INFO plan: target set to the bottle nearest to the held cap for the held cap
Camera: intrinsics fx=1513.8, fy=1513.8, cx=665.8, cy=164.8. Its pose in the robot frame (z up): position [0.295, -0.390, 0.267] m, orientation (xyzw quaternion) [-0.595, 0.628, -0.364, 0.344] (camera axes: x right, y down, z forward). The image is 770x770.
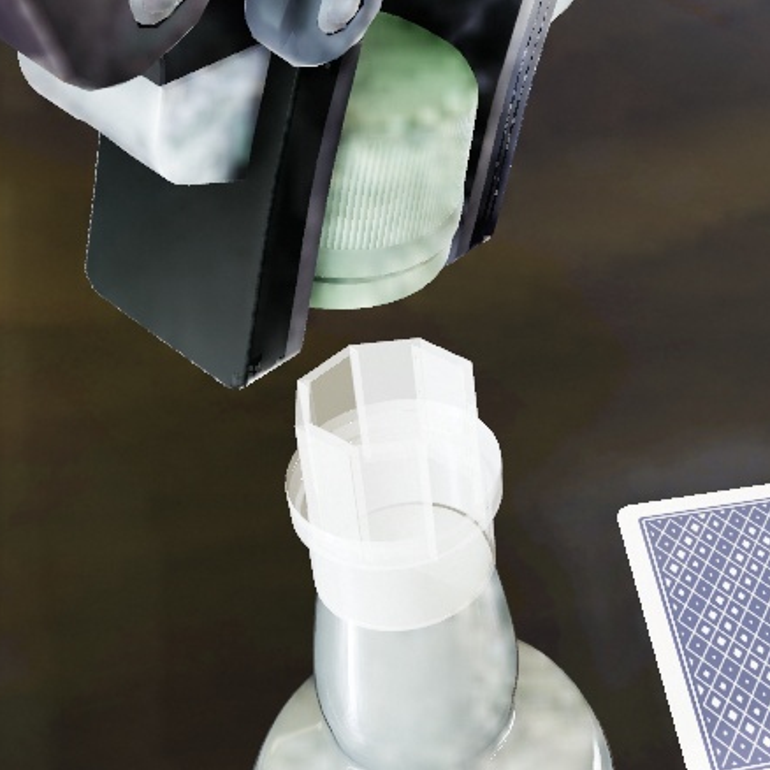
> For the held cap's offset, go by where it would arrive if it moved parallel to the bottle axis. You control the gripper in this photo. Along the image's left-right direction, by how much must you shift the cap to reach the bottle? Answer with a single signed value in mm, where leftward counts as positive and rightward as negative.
-3.9 mm
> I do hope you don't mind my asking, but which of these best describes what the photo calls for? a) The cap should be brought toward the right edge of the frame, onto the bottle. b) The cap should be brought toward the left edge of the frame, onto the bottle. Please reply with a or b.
a
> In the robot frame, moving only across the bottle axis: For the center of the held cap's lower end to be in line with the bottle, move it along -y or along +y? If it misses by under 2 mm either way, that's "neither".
-y
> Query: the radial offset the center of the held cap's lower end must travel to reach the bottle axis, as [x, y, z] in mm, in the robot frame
[1.1, -3.8, 0.0]
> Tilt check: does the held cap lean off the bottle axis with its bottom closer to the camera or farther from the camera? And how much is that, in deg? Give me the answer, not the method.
6° farther
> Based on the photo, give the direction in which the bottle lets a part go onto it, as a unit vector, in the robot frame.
[0.00, 0.00, -1.00]
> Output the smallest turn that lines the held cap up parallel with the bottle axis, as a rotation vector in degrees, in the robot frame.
[-12, 3, 0]
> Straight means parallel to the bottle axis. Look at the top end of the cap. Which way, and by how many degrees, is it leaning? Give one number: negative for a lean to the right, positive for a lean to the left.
-12°
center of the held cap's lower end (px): (327, 232)
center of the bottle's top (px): (385, 393)
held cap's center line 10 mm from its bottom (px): (337, 151)
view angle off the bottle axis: 52°
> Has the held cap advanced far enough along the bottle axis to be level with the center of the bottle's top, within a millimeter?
no
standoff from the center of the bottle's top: 21.9 mm
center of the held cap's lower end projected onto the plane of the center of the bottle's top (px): (349, 401)
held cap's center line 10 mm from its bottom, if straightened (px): (316, 146)
